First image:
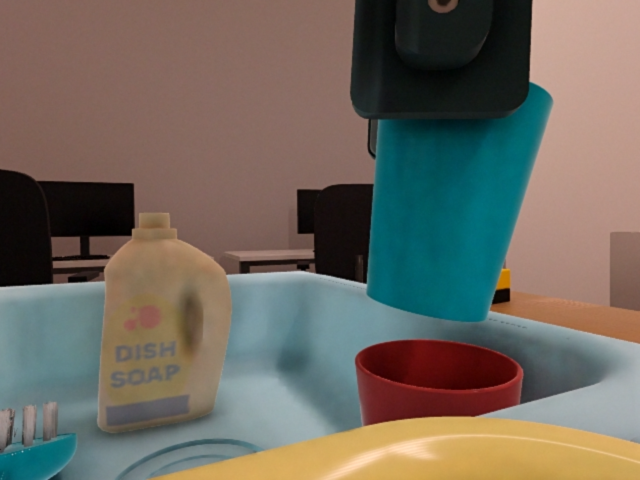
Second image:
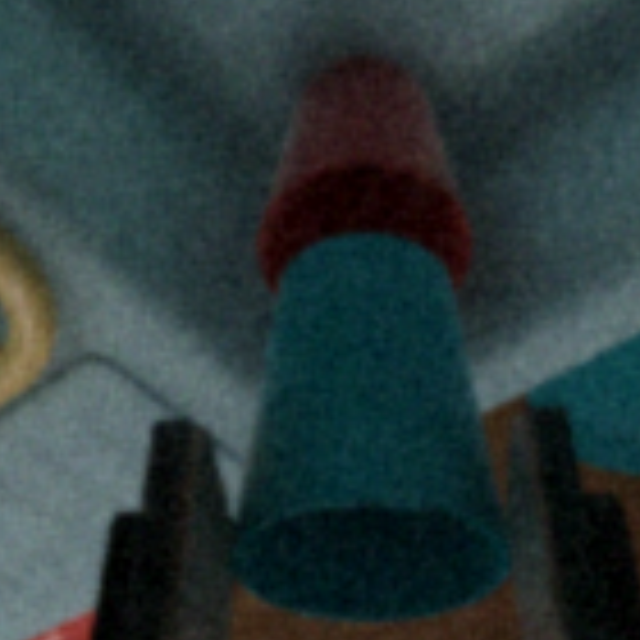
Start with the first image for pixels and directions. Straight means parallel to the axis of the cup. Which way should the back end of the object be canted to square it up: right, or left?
It should be canted left.
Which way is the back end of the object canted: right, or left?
It's canted right.
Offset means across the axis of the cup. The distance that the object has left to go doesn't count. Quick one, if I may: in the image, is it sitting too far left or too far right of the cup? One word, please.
left
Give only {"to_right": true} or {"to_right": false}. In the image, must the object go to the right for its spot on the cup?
{"to_right": true}
